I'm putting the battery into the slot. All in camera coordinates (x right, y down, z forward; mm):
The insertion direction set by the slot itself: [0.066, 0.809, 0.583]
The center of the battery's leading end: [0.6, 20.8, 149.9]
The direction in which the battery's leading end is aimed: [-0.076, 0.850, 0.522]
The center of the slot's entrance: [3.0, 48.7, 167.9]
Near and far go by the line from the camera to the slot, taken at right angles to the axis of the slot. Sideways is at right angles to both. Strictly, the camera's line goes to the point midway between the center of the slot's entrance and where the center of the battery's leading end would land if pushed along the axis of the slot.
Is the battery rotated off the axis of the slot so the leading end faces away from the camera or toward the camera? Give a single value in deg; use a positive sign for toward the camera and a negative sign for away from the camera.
+4
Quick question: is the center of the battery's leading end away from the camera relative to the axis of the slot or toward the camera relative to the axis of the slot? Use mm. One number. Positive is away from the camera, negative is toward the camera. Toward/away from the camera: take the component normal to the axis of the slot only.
+1.7
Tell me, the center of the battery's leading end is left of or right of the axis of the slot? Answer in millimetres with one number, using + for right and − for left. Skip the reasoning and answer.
-0.1
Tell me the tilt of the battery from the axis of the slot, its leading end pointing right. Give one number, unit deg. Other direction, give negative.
-8
